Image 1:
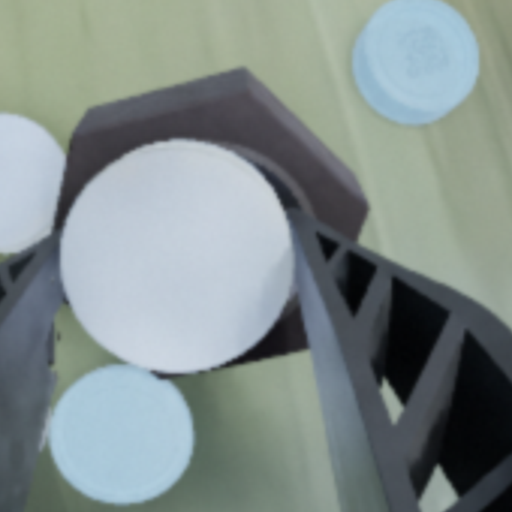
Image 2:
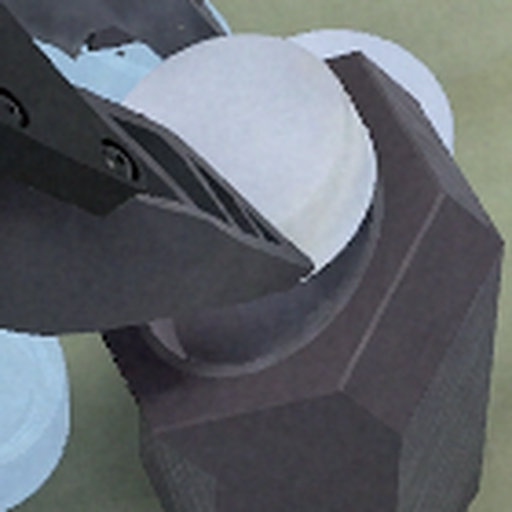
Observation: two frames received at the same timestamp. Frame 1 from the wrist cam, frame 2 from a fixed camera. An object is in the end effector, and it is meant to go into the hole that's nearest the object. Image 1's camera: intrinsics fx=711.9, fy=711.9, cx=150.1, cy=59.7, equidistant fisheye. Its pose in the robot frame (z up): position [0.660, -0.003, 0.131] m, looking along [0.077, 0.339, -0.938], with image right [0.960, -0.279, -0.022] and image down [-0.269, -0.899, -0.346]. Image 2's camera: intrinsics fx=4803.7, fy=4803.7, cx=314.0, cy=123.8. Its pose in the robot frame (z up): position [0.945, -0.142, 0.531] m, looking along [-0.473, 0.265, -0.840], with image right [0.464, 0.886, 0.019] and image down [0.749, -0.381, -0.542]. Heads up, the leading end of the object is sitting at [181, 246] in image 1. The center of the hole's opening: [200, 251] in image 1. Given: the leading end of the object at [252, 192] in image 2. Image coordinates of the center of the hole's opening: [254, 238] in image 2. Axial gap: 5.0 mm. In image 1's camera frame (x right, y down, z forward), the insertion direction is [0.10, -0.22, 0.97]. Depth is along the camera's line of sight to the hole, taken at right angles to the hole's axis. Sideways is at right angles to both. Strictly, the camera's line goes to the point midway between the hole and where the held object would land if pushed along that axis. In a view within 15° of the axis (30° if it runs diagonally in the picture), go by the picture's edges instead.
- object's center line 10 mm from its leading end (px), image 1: [175, 262]
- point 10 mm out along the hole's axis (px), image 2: [210, 204]
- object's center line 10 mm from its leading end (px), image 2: [227, 148]
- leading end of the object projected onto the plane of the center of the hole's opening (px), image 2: [273, 209]
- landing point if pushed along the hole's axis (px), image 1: [183, 231]
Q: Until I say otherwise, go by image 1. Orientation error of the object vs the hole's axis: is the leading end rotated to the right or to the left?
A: right
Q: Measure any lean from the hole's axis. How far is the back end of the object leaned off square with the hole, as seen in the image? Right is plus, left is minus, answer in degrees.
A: -2.4°
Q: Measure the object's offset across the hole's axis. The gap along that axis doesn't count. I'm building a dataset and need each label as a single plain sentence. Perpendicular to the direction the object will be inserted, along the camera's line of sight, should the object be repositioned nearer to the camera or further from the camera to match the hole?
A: It should be repositioned further from the camera.
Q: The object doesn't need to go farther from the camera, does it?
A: Yes, it does.
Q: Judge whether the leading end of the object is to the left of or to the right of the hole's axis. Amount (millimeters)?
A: left, 3 mm
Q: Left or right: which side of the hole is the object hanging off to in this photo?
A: left
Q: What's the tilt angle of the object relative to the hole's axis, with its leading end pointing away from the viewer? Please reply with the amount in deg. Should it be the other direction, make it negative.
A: 14.8
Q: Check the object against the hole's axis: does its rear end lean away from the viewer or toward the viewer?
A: toward
